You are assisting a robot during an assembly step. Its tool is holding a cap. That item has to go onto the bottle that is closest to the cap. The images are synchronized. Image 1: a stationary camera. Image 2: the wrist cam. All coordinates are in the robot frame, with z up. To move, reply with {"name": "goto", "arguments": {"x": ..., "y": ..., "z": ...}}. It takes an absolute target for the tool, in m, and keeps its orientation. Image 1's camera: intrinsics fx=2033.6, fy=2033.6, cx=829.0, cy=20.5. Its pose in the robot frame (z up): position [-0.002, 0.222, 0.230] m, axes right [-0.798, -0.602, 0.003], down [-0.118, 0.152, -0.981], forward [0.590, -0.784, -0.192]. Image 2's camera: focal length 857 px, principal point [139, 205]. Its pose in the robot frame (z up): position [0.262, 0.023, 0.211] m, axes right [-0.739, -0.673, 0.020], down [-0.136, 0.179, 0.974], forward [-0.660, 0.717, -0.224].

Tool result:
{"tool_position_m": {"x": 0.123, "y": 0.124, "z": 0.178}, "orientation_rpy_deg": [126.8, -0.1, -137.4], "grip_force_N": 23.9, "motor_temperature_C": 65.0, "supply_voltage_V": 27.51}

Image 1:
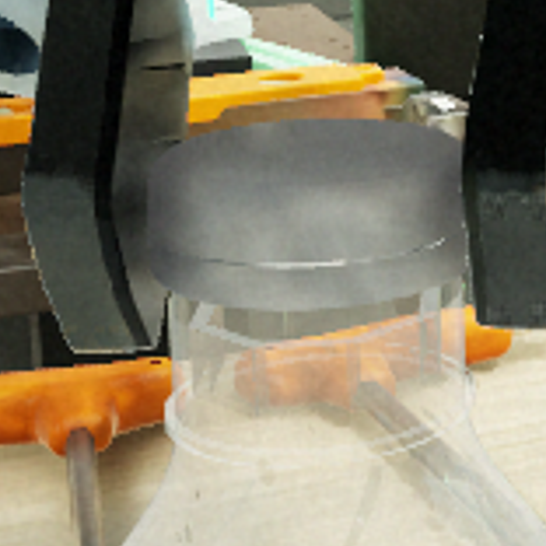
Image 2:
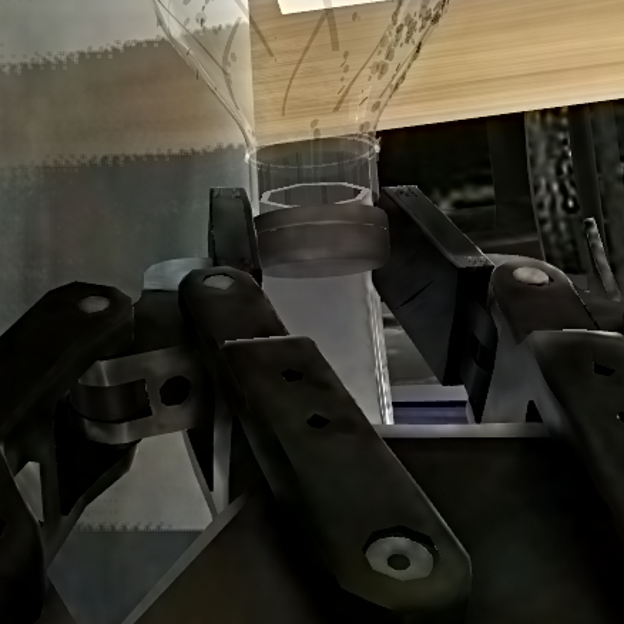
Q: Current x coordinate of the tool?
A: 0.123 m
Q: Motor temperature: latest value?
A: 65.0 C
